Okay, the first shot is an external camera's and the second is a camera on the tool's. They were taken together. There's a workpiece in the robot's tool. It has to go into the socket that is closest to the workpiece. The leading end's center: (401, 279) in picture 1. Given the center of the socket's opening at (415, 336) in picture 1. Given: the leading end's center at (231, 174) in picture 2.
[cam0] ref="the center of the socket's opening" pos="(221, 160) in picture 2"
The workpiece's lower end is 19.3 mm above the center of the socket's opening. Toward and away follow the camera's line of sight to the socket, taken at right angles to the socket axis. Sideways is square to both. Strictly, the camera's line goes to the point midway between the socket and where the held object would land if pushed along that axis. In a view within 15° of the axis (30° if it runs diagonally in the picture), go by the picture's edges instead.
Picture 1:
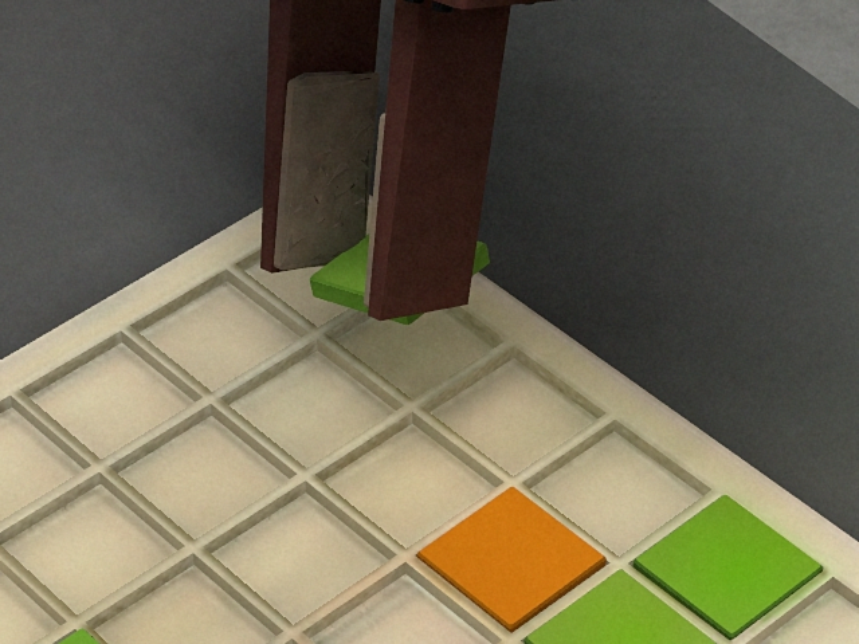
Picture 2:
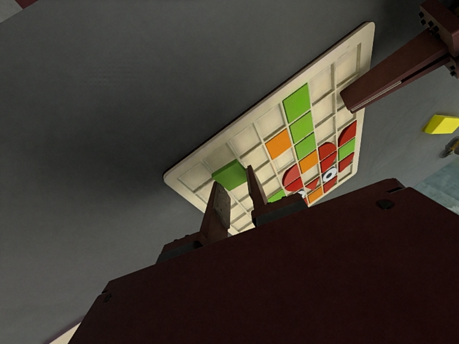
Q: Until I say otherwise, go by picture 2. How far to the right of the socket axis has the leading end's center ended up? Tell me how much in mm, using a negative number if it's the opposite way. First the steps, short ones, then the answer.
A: Leading end at (231, 174), socket at (221, 160)
Gap along the axis ≈ 19.3 mm
Pushed straight in, it lands at (223, 162)
Its miss has a component of 0.5 px to the right
Scale that way ≈ 1.05 px/mm
Offset = 0.5 / 1.05 = 0.5 mm
So: 0.5
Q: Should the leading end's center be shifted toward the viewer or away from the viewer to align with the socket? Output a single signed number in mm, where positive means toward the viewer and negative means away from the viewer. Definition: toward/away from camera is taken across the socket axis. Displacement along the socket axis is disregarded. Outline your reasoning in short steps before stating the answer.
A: Picture 2: leading end at (231, 174), socket at (221, 160)
Picture 1: leading end at (401, 279), socket at (415, 336)
Let g be the gap along the axis, d the offset away from picture 2's camera, and s the offset to the right in picture 2
s ≈ 0.4 mm
In picture 2 it looks 15.4 mm out along the axis: 0.63 g + 0.78 d = 15.4
In picture 1 it looks 11.7 mm out along the axis: 0.72 g - 0.45 d - 0.53 s = 11.7
Solving: g = 19.2 mm, d = 4.2 mm
So: 4.2
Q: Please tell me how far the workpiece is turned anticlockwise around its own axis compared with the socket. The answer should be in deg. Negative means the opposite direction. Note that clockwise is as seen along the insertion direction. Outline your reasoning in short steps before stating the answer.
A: Across its leading end, its midline runs from (220, 181) to (244, 167)
Matched to the socket, that would run from (218, 180) to (245, 168)
So it's rolled about 9° anticlockwise
So: 9
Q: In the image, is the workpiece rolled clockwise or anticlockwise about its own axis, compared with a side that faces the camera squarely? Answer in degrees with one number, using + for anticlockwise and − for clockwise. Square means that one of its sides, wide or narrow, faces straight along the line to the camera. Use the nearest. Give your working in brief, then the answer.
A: Across its leading end, its midline runs from (220, 181) to (244, 167)
Square to the camera, that would run from (217, 177) to (246, 171)
So it's rolled about 26° anticlockwise
So: 26
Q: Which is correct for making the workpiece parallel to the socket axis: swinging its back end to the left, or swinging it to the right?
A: right
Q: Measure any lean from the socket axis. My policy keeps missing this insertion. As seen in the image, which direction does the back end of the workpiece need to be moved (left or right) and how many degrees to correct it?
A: Right, 16 degrees
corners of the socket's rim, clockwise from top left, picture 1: (325, 333), (420, 274), (507, 340), (411, 401)
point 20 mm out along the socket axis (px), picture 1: (416, 266)
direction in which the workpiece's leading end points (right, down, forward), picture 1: [0.17, 0.84, 0.52]
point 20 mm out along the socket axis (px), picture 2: (229, 172)
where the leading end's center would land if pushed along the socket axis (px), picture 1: (401, 347)
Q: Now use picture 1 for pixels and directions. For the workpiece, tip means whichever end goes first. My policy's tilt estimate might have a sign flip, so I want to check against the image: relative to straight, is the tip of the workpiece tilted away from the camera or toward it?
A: The tip is tilted toward the camera.
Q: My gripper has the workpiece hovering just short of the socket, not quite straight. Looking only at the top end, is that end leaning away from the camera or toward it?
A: Away from the camera.
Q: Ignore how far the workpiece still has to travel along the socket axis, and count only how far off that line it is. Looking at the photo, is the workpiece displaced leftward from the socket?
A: Yes
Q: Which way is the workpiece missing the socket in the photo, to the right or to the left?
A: It's missing it to the left.
